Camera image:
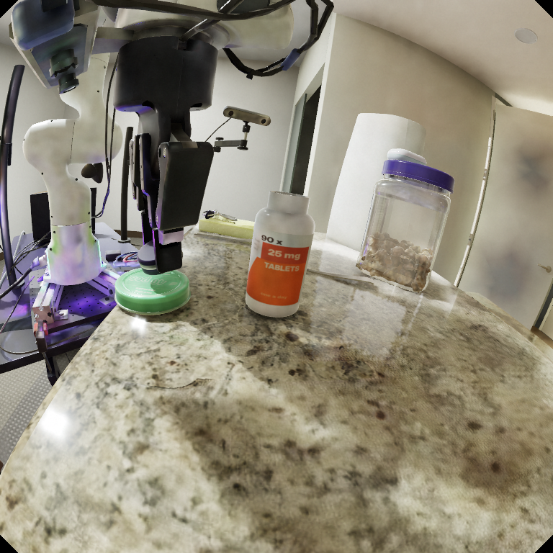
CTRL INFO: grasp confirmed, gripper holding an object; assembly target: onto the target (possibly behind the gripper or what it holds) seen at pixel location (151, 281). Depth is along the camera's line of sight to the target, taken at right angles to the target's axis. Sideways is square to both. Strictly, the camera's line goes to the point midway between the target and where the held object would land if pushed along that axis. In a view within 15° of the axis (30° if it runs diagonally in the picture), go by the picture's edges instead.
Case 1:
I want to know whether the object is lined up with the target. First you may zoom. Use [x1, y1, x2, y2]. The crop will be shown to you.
[90, 210, 270, 390]
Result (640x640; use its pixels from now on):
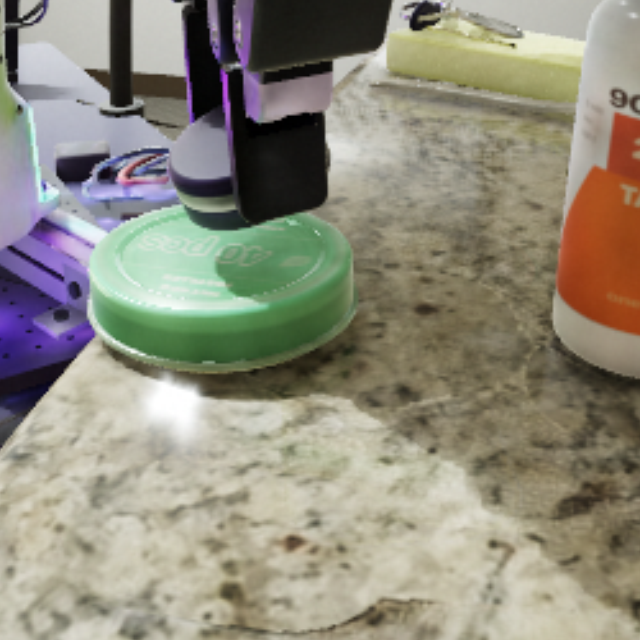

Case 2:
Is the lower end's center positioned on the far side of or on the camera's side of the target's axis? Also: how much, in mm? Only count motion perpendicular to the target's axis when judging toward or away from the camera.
Far side, 2.6 mm

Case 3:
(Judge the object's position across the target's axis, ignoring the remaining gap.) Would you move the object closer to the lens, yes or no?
Yes

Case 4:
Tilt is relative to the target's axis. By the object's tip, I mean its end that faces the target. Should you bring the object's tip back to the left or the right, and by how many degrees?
The left, 19°

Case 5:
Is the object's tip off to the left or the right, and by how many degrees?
The right, 19°

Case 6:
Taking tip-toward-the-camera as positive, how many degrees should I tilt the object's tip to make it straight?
12 degrees

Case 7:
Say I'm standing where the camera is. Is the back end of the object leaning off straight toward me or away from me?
Toward

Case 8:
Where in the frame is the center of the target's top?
(220, 252)

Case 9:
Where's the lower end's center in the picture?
(257, 180)

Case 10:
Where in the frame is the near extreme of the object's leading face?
(265, 224)

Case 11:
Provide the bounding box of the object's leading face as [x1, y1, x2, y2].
[185, 135, 332, 232]

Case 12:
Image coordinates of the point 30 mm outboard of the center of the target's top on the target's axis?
(217, 138)

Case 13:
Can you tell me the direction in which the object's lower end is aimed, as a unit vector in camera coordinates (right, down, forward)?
[0.08, 0.76, 0.64]

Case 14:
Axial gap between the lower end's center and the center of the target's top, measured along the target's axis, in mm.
18.0 mm

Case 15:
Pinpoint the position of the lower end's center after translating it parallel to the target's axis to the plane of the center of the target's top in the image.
(258, 246)

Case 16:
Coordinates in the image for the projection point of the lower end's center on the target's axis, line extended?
(218, 185)
